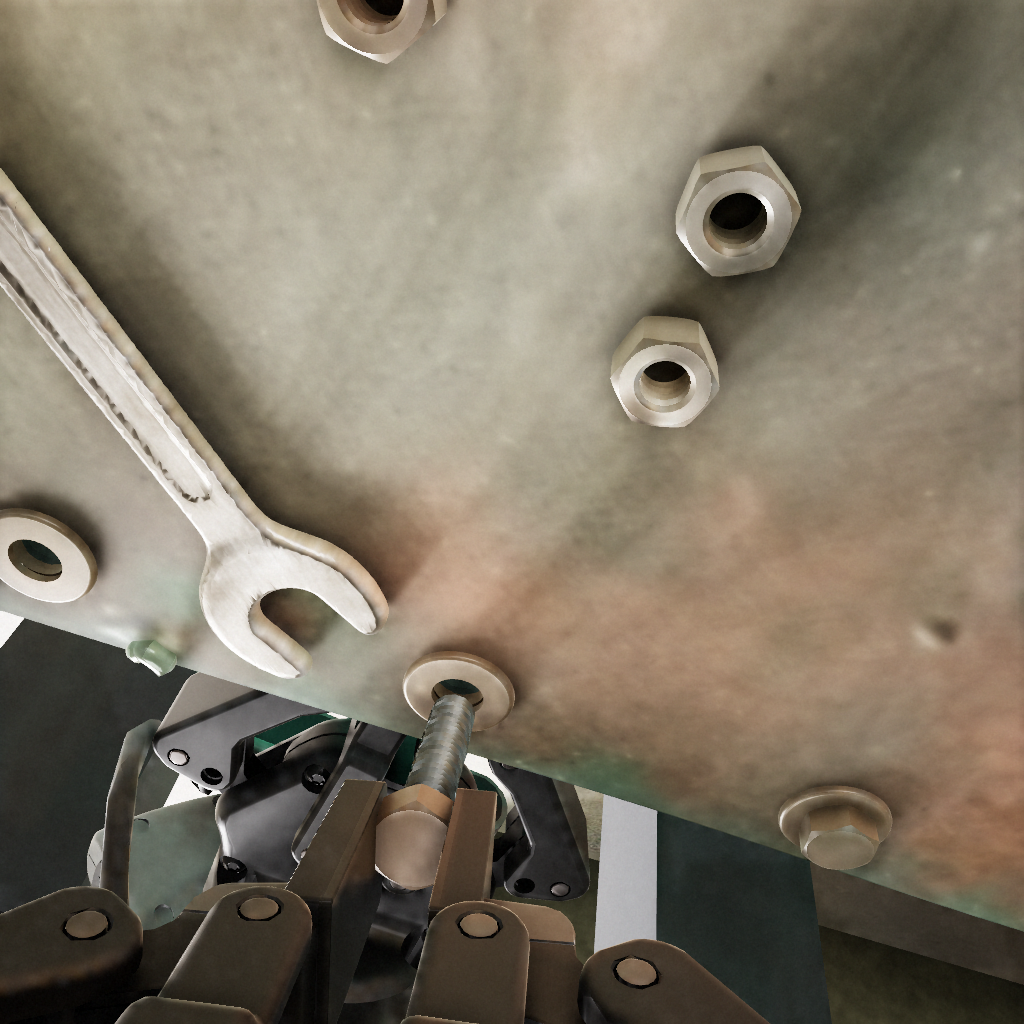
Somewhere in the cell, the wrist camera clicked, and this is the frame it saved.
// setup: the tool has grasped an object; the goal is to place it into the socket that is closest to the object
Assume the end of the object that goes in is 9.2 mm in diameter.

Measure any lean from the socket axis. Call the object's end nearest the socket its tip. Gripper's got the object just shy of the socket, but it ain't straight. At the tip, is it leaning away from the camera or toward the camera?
Away
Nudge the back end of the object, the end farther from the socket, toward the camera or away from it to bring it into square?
Away from it
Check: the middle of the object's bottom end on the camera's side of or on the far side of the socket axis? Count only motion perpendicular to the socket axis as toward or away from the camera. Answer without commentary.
Camera's side
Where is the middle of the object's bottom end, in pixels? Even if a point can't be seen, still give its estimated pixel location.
(453, 712)
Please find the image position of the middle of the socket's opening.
(457, 696)
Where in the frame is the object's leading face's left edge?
(431, 707)
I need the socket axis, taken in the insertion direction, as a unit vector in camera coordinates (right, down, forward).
[0.13, -0.60, 0.79]
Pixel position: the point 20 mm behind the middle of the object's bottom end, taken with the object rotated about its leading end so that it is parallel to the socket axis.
(434, 793)
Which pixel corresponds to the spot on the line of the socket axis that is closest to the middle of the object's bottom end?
(453, 715)
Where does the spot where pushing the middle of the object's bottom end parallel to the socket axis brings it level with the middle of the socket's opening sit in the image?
(457, 694)
